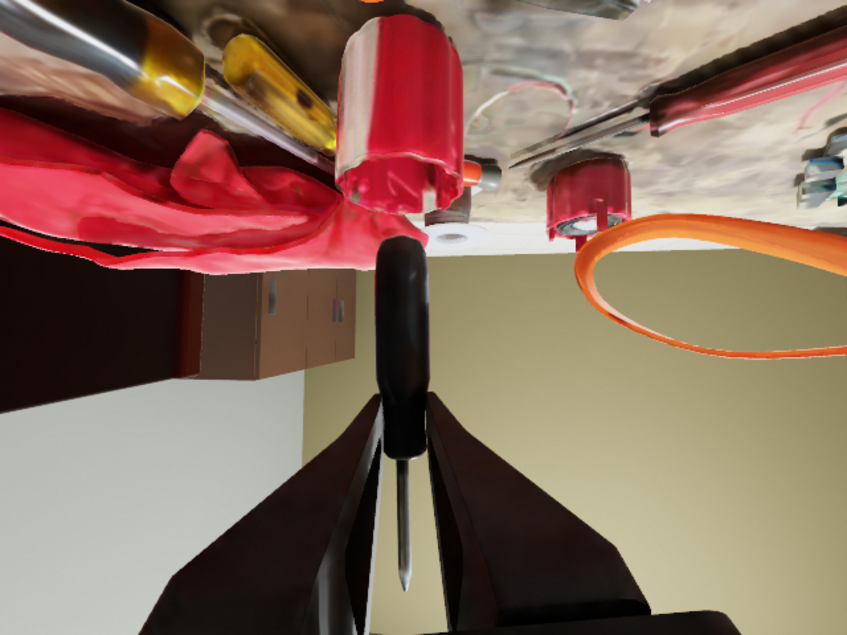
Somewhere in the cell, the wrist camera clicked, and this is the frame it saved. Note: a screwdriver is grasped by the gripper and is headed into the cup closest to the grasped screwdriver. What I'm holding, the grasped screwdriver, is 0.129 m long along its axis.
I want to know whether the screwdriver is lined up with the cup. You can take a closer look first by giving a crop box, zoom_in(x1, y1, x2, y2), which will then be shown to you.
zoom_in(240, 60, 630, 450)
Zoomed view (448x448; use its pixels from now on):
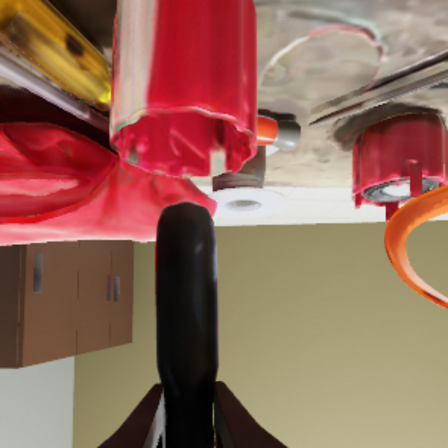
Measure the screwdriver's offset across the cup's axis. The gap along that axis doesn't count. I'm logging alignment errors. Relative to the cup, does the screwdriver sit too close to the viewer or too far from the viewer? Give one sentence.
It sits too close to the viewer.
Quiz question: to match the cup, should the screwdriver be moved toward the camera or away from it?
Away from it
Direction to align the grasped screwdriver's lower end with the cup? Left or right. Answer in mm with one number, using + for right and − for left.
-0.3
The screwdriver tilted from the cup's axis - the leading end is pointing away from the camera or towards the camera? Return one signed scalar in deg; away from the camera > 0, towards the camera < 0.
1
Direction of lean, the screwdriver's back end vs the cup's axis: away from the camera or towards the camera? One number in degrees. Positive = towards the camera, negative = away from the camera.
1
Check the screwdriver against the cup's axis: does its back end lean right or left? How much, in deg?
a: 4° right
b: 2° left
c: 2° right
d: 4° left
c
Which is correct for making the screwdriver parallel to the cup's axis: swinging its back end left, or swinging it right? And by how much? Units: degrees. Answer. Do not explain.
Left, 2°
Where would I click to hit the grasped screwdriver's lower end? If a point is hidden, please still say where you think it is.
[185, 205]
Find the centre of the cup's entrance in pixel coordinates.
[185, 150]
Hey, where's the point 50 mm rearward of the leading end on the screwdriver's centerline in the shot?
[188, 354]
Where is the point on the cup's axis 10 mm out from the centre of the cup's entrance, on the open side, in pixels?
[184, 178]
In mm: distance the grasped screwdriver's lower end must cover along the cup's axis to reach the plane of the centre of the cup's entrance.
20.3 mm
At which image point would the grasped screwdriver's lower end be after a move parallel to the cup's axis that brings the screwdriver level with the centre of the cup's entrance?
[185, 147]
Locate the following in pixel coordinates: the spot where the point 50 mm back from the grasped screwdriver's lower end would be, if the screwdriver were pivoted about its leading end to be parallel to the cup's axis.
[184, 354]
